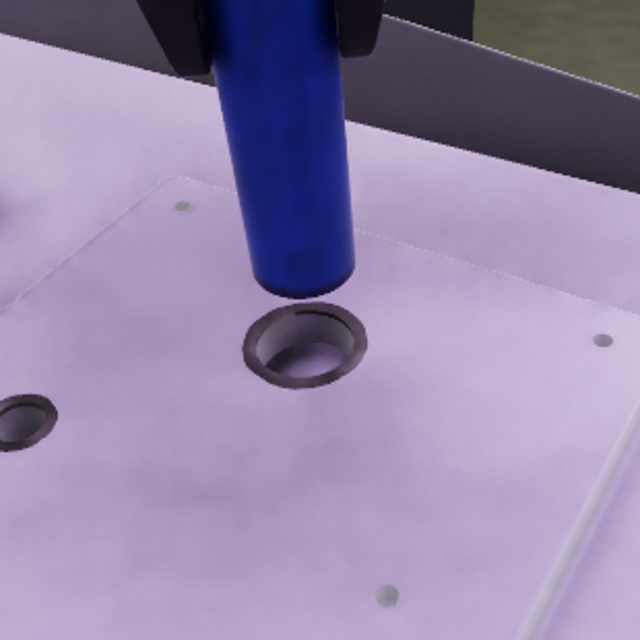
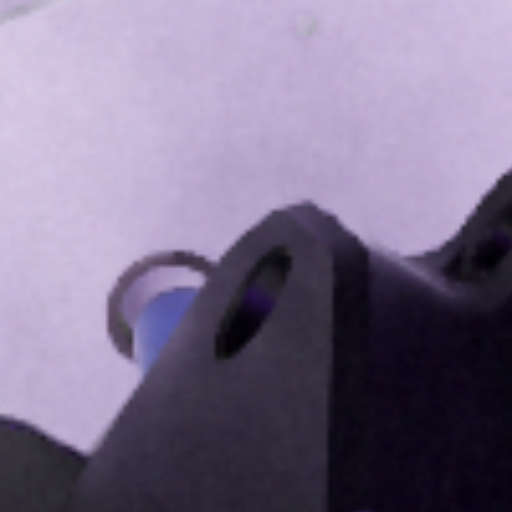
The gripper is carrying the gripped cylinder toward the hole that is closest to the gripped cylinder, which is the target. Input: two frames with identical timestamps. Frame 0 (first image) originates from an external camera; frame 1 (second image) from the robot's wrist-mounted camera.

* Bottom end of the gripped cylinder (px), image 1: [304, 265]
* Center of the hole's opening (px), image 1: [304, 342]
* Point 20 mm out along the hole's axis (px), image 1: [293, 249]
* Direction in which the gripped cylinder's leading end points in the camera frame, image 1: [0.07, 0.64, 0.76]
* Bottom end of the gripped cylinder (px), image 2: [185, 335]
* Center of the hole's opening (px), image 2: [171, 314]
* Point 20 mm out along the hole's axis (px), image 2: [179, 361]
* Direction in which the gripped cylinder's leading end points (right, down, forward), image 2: [-0.15, -0.19, 0.97]
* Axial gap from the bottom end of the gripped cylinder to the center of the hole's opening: 19.7 mm
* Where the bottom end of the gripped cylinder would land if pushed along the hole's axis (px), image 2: [177, 290]
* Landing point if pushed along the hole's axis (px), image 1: [314, 357]
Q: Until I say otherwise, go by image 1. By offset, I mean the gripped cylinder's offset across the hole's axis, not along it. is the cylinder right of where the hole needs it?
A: yes
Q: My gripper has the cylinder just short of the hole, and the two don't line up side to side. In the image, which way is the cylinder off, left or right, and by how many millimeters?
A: Right, 1.4 mm
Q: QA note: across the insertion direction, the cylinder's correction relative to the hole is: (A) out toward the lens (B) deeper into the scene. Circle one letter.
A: B
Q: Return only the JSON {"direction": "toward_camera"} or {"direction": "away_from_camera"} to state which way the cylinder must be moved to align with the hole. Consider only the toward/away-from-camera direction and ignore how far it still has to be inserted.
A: {"direction": "away_from_camera"}
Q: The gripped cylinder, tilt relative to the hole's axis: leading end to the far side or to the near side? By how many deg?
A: Far side, 4 degrees
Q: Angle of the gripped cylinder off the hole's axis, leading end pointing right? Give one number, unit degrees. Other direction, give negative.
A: 1
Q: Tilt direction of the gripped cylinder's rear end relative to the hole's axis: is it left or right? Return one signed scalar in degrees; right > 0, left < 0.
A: -1
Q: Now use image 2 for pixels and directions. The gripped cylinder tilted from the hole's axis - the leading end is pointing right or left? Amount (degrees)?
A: Left, 3 degrees
